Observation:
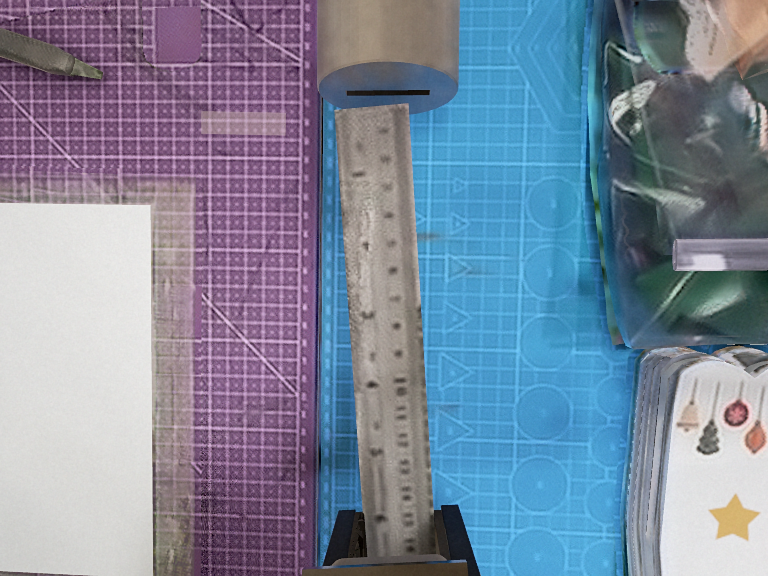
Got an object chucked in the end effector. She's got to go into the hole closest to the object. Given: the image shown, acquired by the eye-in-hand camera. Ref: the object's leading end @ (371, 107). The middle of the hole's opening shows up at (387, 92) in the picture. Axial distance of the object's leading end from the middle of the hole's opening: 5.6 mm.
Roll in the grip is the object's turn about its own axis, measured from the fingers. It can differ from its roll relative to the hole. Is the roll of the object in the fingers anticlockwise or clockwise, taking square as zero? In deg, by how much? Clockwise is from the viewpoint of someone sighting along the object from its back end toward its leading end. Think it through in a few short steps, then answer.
Across its leading end, its midline runs from (334, 110) to (408, 103)
Square in the fingers, that would run from (334, 110) to (408, 104)
So it's rolled about 2° anticlockwise
Answer: anticlockwise, 2°
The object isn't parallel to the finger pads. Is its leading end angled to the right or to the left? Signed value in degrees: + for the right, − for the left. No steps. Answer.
0
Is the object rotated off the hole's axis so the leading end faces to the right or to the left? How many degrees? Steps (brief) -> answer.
Leading end at (371, 107)
50 mm back along its center line: (380, 249)
If it were straight, that would be at (370, 249)
The difference has a component of 10.5 px to the right
At about 2.79 px/mm, that's 10.5 / 2.79 = 3.8 mm
Its back end leans asin(3.8 / 50) = 4° that way, so its leading end points to the left
Answer: left, 4°
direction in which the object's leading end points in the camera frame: [-0.07, -1.00, -0.05]
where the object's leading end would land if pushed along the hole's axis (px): (371, 91)
